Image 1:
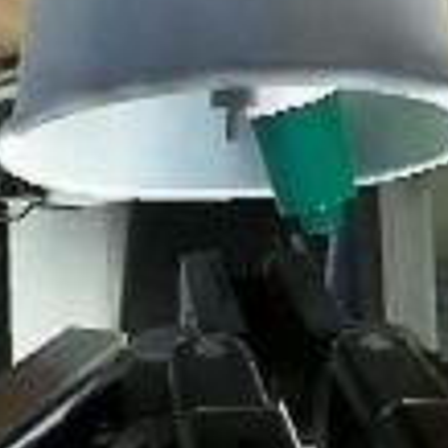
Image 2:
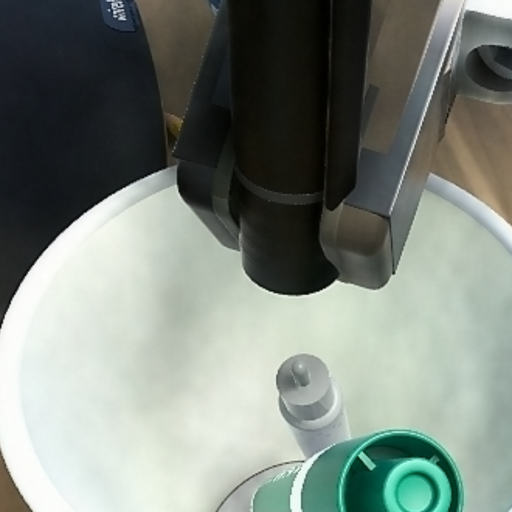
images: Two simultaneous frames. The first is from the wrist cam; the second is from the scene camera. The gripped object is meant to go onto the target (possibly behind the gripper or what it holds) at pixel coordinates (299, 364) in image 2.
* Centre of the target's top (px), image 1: (232, 143)
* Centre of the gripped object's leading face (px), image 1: (237, 280)
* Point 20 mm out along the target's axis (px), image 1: (237, 246)
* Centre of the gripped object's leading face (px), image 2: (293, 258)
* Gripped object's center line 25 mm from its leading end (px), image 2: (294, 54)
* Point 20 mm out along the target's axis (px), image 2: (298, 276)
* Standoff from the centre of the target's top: 26.4 mm
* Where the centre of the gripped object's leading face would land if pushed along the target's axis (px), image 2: (294, 380)
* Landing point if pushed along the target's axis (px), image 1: (232, 146)

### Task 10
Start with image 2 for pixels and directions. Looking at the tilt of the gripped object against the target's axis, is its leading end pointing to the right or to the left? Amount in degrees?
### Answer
Left, 1°

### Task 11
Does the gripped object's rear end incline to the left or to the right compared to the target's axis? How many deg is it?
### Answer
Right, 1°

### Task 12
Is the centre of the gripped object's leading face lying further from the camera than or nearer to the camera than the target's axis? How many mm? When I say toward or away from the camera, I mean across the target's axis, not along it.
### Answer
Nearer, 3.0 mm

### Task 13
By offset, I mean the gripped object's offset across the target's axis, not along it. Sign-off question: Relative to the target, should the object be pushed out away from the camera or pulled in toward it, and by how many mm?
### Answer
Out away from the camera, 3.0 mm

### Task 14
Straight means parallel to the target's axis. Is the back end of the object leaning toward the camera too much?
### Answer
No

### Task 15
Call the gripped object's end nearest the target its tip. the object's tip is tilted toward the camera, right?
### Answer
yes
